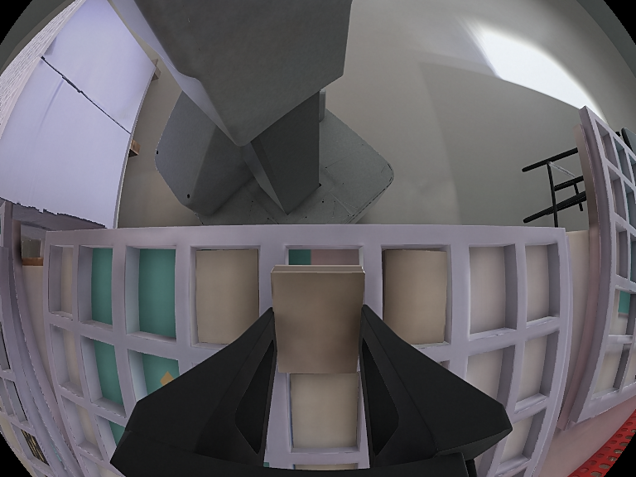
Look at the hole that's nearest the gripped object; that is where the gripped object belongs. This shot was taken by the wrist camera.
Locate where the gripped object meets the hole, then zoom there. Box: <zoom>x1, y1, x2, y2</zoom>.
<zoom>170, 210, 410, 450</zoom>
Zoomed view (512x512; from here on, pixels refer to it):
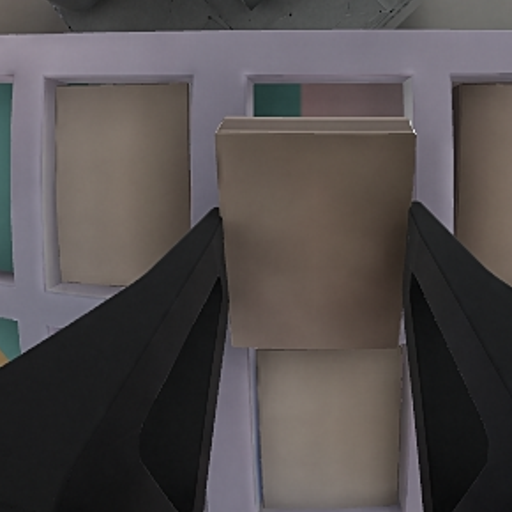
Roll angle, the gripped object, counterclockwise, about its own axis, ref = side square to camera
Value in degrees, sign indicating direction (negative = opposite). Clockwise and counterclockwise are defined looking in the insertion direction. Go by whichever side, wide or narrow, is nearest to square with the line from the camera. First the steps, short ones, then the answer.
Across its leading end, its midline runs from (230,229) to (401,230)
Square to the camera, that would run from (229,227) to (401,231)
So it's rolled about 1° counterclockwise
So: 1
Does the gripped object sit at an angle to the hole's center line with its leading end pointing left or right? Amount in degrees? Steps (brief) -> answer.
Leading end at (315,231)
10 mm back along its center line: (315,255)
If it were straight, that would be at (315,238)
The difference has a component of 0.5 px left
At about 5.02 px/mm, that's 0.5 / 5.02 = 0.1 mm
Its back end leans asin(0.1 / 10) = 1° that way, so its leading end points right
So: 1° right
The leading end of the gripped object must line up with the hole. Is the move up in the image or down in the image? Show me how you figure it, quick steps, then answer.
Leading end at (315,231), hole at (330,194)
Gap along the axis ≈ 10.7 mm
Pushed straight in, it lands at (315,224)
Its miss has a component of 29.2 px down in the image
Scale that way ≈ 4.18 px/mm
Offset = 29.2 / 4.18 = 7.0 mm
So: up
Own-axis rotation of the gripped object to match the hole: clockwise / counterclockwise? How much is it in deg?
1° counterclockwise
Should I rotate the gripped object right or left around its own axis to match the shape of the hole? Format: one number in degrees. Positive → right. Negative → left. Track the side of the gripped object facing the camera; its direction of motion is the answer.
-1
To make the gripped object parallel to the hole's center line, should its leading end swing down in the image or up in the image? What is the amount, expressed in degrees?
21° down
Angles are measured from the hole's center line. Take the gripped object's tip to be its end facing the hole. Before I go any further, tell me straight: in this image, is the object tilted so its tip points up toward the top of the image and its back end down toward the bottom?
Yes
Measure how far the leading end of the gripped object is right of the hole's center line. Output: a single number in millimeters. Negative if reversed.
-3.4
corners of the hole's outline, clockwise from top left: (245,75), (412,74), (414,307), (247,309)
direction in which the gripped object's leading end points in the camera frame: [0.01, -0.21, 0.98]
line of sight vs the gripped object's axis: 30°
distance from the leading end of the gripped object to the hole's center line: 7.8 mm
